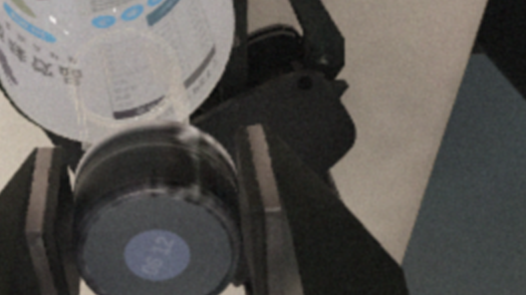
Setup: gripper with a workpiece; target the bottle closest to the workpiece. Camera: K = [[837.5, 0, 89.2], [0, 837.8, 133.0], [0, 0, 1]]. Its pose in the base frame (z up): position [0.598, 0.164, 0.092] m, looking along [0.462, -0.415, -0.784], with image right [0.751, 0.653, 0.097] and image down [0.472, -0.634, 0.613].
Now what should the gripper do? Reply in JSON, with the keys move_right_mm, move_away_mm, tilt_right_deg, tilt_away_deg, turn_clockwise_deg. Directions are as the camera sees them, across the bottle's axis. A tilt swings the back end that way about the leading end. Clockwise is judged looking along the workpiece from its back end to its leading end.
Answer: {"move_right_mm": -1.2, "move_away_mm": 5.3, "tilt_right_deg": 7, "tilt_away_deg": 8, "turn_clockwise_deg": 0}
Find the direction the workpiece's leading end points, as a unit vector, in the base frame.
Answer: [0.18, 0.01, -0.98]
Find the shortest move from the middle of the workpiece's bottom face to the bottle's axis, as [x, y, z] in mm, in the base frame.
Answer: [3.6, -4.1, 0.0]
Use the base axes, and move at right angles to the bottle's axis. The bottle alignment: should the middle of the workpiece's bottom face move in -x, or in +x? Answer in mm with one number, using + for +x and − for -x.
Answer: 3.6
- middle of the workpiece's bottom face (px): (155, 188)
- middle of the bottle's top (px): (135, 125)
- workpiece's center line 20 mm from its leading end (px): (157, 255)
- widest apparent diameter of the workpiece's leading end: 163 px
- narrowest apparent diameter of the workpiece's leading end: 133 px
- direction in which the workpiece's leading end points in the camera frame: [0.05, -0.53, 0.85]
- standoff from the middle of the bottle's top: 27.3 mm
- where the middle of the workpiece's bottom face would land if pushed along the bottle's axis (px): (136, 106)
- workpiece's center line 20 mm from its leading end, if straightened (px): (173, 264)
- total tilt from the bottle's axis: 11°
